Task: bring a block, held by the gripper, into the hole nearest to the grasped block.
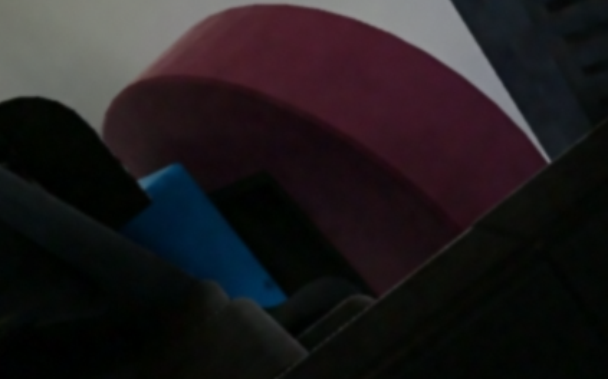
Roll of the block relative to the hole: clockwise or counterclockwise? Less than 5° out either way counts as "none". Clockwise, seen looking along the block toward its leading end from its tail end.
none
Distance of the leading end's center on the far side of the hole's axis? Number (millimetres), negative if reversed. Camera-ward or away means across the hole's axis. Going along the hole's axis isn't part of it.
-7.4
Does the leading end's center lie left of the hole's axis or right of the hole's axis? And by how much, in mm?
left, 17.4 mm
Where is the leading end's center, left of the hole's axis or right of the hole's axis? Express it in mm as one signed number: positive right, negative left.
-17.4
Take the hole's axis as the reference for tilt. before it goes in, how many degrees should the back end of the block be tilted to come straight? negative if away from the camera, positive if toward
+7°
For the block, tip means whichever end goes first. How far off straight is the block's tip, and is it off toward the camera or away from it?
7°, toward the camera
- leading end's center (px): (212, 251)
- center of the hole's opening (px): (279, 276)
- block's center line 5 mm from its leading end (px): (197, 264)
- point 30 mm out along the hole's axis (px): (212, 362)
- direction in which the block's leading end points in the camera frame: [0.72, -0.64, 0.27]
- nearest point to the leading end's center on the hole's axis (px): (257, 304)
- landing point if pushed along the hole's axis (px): (235, 224)
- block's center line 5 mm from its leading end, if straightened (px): (199, 265)
